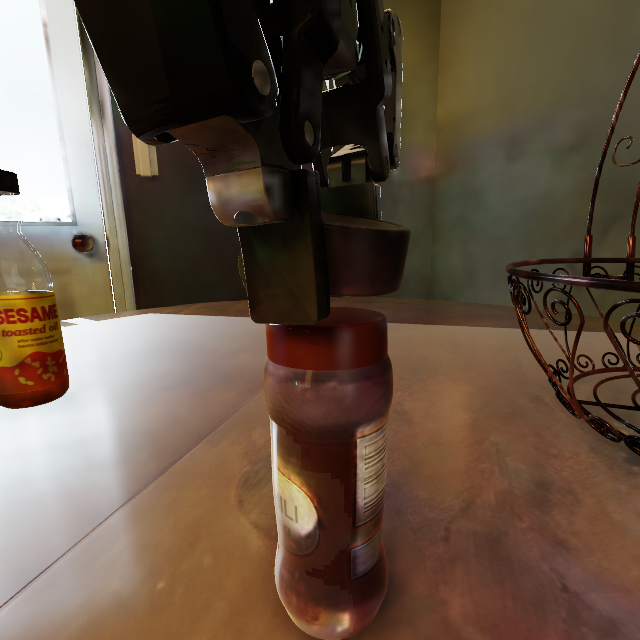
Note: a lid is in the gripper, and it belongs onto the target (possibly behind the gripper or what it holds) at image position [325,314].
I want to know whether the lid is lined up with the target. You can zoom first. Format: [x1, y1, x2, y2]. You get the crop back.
[240, 140, 490, 390]
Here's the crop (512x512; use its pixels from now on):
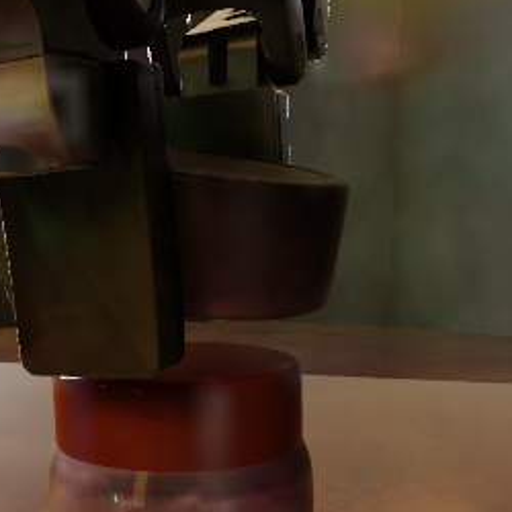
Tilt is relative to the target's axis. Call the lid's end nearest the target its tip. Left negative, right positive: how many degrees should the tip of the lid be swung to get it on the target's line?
8°
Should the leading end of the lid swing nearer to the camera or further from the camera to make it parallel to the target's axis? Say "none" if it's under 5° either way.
Nearer
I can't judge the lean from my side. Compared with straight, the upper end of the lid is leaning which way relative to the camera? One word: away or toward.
toward
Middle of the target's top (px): [175, 357]
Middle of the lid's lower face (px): [174, 277]
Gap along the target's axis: 0.0132 m
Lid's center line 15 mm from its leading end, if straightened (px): [172, 183]
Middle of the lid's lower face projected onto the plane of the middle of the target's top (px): [175, 357]
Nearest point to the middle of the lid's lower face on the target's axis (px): [174, 277]
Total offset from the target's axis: 0.0002 m
